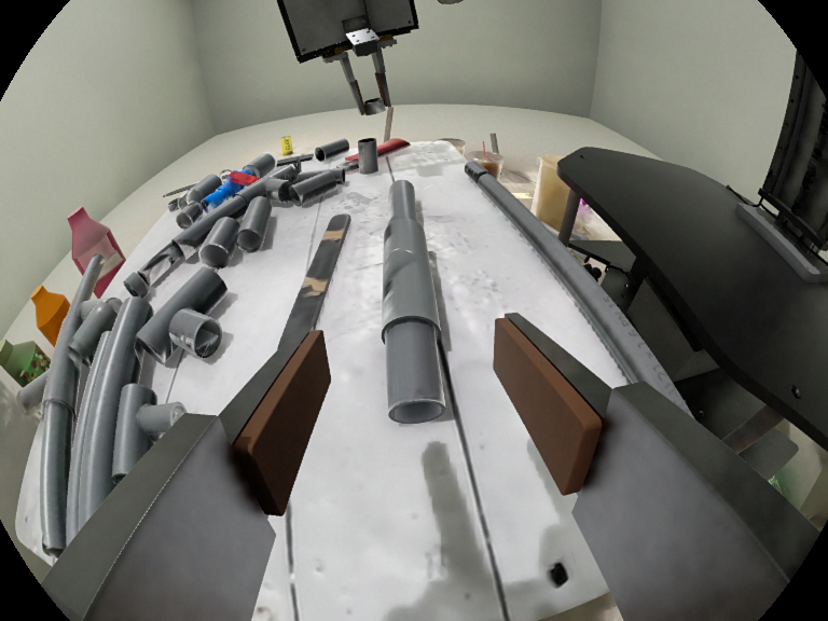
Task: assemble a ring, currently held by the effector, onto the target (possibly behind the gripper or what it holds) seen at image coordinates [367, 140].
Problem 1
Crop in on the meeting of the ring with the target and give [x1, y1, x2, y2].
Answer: [320, 60, 430, 170]
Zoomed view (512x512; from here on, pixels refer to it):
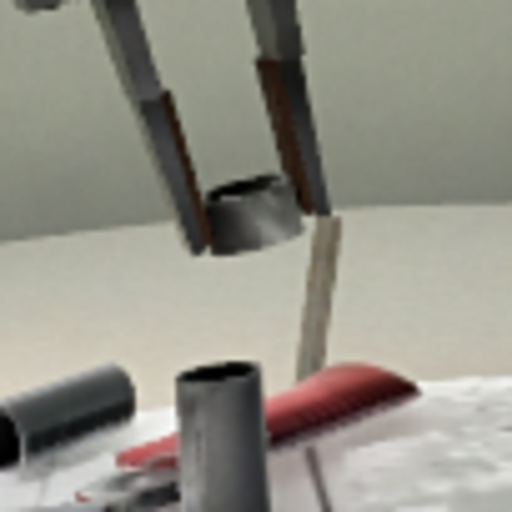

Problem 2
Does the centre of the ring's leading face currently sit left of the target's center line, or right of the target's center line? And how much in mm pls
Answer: 13.9 mm right

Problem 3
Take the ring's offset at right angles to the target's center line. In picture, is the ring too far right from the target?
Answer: Yes

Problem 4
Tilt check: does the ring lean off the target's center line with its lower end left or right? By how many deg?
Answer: 10 degrees right

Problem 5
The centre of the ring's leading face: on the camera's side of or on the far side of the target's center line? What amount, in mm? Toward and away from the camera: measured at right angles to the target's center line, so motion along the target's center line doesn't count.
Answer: Hard to tell from this view: somewhere between 19.0 mm to the camera's side and 6.0 mm to the far side. A closer look or another angle would help.

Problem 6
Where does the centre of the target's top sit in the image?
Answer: (218, 371)

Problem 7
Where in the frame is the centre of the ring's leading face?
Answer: (258, 242)

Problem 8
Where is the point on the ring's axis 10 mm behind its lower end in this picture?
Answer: (248, 210)

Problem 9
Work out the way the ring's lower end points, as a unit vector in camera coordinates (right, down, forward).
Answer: [0.20, 0.66, 0.72]

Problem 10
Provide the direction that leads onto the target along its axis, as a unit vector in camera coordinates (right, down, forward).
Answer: [0.03, 0.71, 0.71]

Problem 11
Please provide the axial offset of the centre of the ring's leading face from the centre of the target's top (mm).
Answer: 36.7

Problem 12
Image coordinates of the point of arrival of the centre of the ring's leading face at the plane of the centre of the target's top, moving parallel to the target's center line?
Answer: (267, 365)
